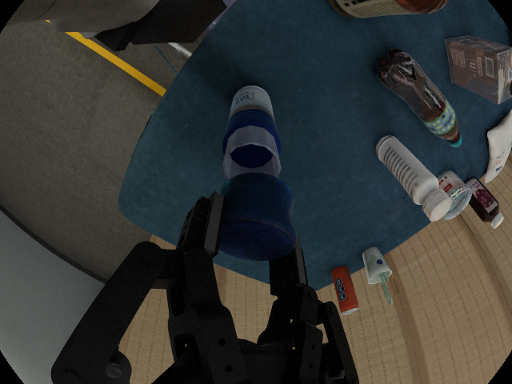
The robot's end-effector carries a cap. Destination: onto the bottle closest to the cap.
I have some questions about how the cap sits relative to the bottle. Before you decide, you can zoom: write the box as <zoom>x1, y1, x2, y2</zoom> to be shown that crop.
<zoom>140, 100, 320, 280</zoom>
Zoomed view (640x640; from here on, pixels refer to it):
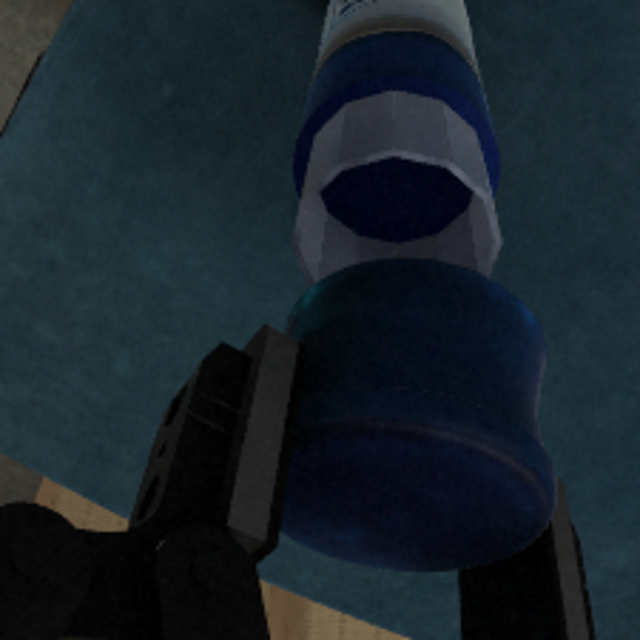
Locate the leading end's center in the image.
x=414, y=353
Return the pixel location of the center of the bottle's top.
x=396, y=244
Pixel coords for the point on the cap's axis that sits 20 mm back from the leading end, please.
x=404, y=446
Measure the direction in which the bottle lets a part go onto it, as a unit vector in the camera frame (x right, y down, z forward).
[-0.02, -0.64, 0.77]
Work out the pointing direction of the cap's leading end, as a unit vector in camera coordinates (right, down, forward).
[0.08, -0.73, 0.67]
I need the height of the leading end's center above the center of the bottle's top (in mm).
17.9
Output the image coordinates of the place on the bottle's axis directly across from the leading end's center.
x=397, y=302
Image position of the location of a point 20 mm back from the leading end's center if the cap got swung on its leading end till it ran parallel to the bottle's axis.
x=417, y=437
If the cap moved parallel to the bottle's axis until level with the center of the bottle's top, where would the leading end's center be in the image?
x=412, y=292
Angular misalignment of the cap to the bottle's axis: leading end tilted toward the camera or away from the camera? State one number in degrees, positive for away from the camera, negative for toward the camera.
-8
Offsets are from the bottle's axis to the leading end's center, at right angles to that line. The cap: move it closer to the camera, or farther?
Closer
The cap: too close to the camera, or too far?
Too far
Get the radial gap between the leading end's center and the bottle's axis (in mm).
11.8
